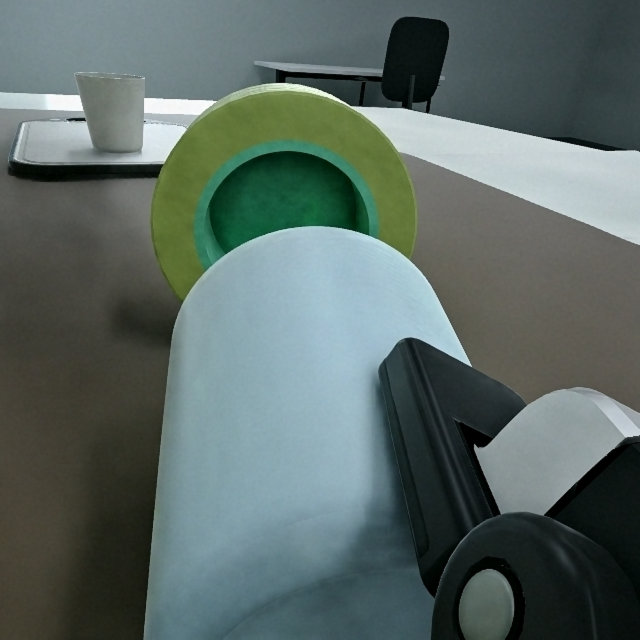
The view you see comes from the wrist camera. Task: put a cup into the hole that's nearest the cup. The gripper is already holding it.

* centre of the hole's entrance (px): [288, 236]
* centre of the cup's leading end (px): [312, 360]
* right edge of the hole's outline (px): [369, 222]
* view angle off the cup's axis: 30°
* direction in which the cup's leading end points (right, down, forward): [-0.11, -0.43, 0.90]
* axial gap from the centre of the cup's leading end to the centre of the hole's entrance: 0.115 m
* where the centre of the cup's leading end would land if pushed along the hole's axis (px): [286, 225]
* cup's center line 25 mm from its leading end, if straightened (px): [323, 421]
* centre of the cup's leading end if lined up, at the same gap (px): [314, 377]
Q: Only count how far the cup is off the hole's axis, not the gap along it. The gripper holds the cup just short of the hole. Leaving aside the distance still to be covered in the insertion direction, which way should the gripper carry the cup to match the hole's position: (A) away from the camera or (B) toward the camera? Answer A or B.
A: A
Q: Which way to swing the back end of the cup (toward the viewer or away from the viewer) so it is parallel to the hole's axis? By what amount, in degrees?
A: 5° away
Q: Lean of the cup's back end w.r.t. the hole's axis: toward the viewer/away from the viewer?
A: toward
